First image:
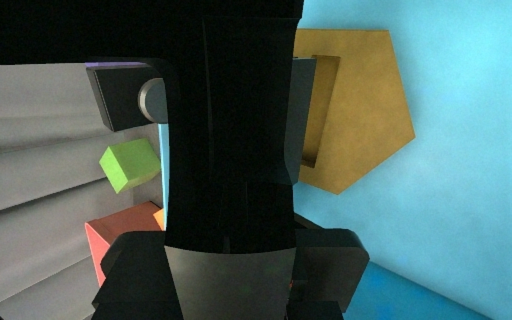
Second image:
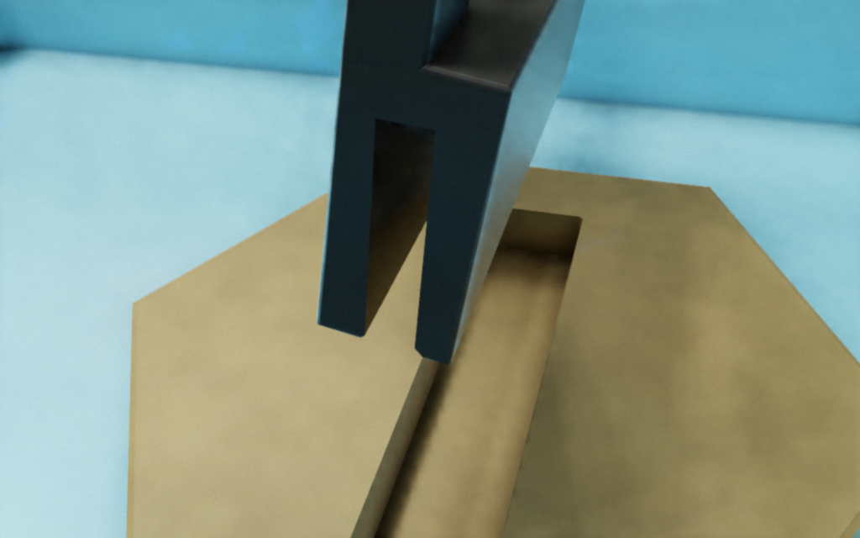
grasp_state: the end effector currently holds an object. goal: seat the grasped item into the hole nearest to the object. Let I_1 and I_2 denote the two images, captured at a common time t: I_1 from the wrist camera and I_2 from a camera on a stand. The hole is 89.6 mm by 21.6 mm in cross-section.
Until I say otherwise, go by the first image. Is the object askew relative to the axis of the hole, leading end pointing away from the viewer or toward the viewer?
toward
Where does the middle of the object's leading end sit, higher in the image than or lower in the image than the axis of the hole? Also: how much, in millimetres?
lower, 2 mm
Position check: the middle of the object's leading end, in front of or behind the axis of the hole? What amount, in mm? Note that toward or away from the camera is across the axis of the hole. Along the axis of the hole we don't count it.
0 mm
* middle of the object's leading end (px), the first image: (296, 126)
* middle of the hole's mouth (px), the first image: (313, 115)
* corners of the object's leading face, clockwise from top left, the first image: (293, 56), (317, 58), (298, 182), (281, 174)
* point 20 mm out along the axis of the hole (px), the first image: (304, 119)
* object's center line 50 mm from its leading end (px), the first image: (242, 148)
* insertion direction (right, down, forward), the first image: [0.53, -0.29, 0.79]
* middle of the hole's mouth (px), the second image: (483, 361)
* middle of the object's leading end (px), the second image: (470, 171)
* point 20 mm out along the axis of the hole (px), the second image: (480, 277)
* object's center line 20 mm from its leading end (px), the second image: (496, 46)
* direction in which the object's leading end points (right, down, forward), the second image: [-0.15, 0.78, 0.61]
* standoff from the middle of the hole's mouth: 39 mm
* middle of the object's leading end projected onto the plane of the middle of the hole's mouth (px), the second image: (476, 353)
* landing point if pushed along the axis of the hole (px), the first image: (314, 118)
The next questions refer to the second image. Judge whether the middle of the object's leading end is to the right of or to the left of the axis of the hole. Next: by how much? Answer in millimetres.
left, 1 mm
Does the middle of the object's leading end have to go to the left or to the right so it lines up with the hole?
right
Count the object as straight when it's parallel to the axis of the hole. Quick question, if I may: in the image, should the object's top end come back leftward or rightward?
It should come back 11.9° leftward.
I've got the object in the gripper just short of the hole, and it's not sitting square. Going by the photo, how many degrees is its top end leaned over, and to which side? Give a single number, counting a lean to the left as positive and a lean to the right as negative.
-11.9°
